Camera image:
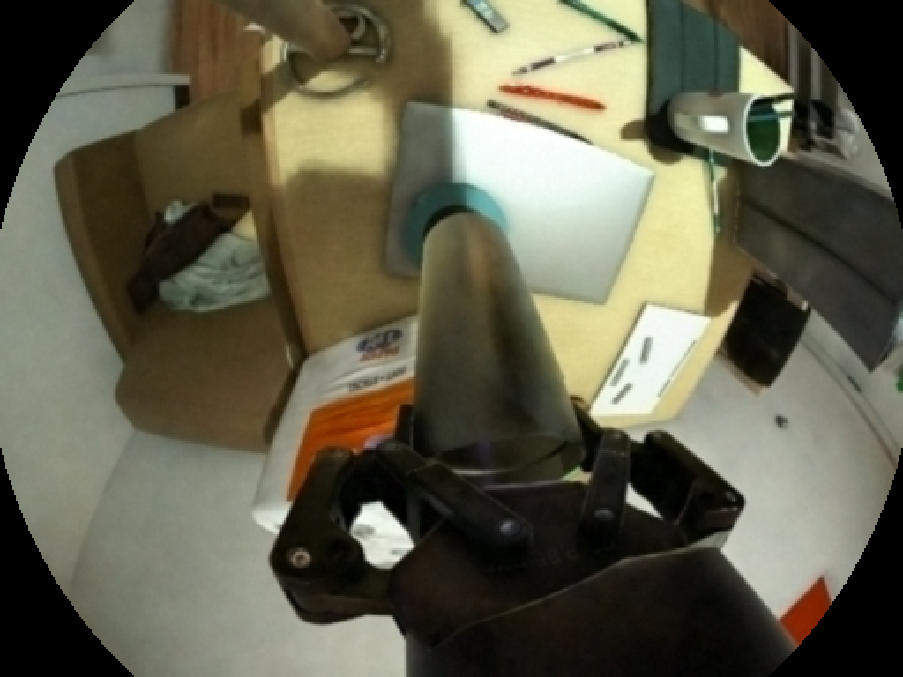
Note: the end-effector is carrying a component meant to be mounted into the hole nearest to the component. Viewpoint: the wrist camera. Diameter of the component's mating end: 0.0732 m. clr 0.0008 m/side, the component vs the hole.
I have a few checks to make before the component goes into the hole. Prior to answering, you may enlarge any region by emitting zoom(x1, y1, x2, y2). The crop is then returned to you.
zoom(240, 100, 720, 580)
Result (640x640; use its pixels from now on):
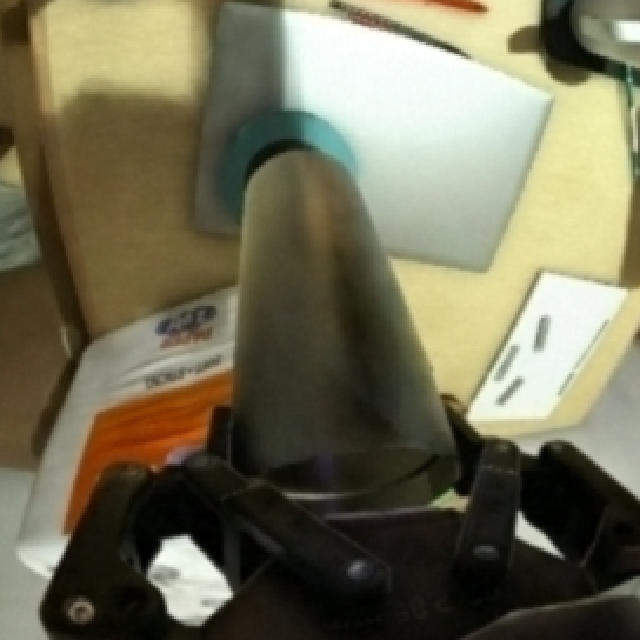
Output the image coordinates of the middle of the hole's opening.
(290,182)
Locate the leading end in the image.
(302,199)
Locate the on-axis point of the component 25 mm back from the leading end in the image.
(305,220)
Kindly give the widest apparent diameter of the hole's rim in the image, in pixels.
83
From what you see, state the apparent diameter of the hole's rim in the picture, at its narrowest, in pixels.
77
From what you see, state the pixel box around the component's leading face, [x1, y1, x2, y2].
[245, 148, 357, 244]
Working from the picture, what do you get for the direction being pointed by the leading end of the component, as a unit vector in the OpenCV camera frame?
[-0.05, -0.72, 0.69]
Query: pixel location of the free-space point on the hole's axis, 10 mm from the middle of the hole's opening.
(290,186)
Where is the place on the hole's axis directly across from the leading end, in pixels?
(302,236)
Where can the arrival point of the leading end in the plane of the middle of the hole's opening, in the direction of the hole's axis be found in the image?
(289,154)
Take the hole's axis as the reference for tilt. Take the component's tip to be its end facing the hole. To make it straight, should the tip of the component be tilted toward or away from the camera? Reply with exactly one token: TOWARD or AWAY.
AWAY
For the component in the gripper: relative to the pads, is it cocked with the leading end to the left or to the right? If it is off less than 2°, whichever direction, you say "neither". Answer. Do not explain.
neither
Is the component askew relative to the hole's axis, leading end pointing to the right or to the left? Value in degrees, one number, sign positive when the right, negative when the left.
3
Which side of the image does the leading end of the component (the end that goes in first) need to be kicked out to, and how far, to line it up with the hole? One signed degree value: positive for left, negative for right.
3°
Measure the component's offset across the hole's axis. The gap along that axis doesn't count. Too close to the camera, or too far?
Too close.
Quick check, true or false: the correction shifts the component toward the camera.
False
